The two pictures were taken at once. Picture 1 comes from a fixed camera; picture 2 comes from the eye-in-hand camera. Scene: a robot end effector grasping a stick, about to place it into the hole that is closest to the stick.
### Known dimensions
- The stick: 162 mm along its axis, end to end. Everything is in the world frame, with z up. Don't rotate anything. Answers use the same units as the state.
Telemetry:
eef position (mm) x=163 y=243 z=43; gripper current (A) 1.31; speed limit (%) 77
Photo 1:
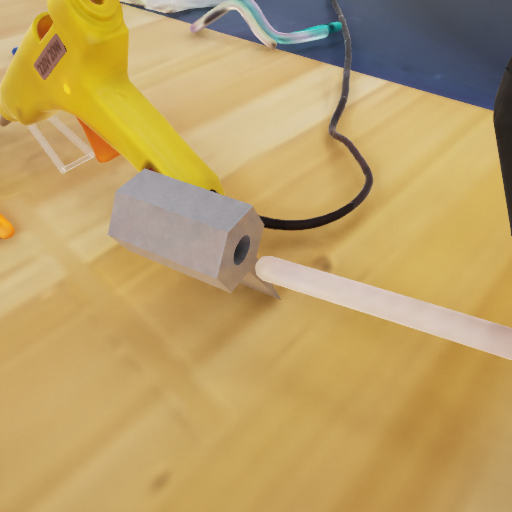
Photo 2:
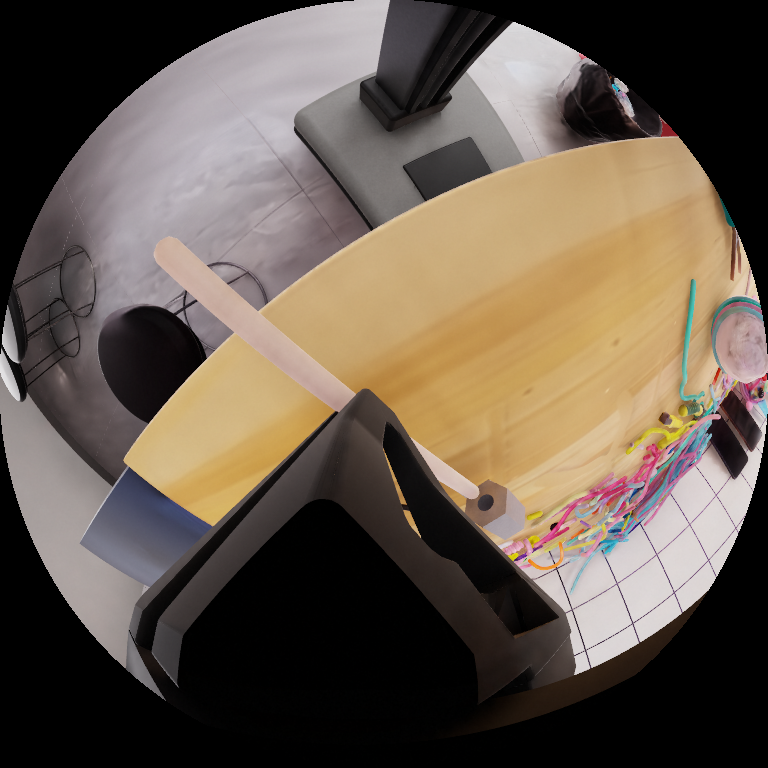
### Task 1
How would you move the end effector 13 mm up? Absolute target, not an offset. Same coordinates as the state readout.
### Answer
x=163 y=243 z=56
